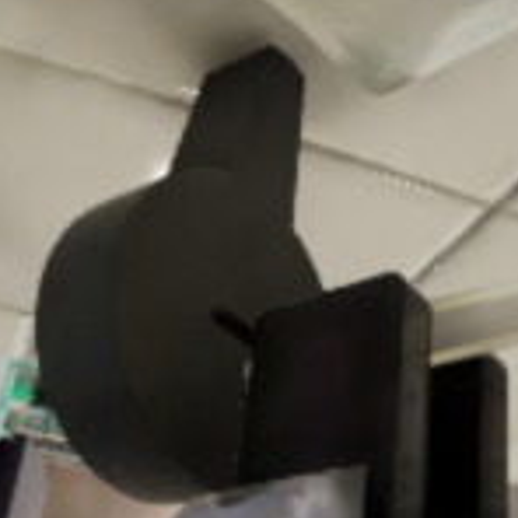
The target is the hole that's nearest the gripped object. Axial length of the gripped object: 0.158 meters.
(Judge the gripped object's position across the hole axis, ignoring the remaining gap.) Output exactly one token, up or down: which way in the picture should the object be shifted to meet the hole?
up

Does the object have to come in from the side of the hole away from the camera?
No

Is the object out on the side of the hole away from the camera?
No
